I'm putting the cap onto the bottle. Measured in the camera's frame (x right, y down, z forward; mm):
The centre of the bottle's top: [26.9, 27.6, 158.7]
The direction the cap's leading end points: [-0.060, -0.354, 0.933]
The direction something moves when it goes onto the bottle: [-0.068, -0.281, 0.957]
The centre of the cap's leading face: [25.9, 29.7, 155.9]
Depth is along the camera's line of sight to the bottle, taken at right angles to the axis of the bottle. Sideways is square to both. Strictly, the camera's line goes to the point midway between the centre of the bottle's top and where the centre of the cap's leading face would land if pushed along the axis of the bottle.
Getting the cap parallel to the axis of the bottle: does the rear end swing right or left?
Right

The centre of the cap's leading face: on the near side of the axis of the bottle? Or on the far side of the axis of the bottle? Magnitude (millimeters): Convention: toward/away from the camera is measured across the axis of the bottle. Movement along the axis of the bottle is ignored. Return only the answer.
1 mm to the far side

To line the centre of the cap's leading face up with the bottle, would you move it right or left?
Right

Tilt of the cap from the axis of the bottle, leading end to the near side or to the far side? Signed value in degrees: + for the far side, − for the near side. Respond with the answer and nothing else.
-3.8
